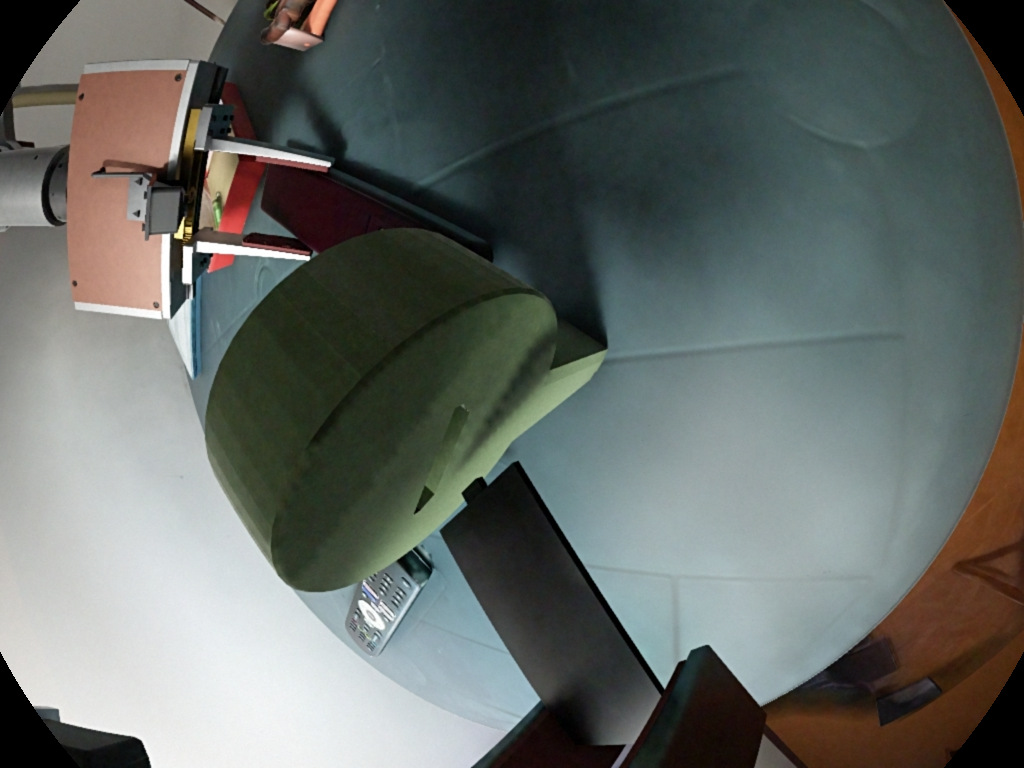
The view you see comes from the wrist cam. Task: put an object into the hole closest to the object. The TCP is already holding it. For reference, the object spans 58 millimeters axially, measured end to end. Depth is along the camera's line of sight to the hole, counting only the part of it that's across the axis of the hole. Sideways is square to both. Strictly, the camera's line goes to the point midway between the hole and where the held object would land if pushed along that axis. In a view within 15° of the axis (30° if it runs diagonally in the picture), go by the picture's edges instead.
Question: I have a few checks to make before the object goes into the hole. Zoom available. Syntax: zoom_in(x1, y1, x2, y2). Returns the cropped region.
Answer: zoom_in(330, 158, 940, 768)
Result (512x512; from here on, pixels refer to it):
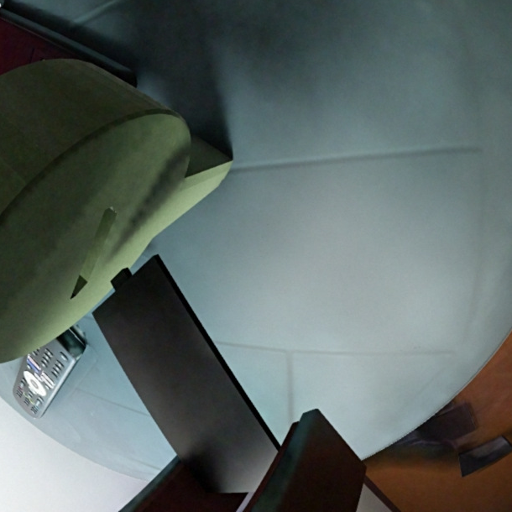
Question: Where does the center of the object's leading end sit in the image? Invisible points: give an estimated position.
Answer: (118, 274)
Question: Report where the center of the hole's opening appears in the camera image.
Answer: (93, 256)
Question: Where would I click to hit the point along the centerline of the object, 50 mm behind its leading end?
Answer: (236, 462)
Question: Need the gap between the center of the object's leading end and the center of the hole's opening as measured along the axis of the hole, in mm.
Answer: 7.4 mm
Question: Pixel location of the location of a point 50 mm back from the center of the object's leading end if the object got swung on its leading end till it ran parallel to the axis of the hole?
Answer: (295, 410)
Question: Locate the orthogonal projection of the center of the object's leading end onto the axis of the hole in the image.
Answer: (116, 277)
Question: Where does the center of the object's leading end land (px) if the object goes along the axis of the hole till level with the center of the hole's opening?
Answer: (95, 253)
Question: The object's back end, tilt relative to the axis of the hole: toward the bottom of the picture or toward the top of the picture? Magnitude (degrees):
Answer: down, 19°
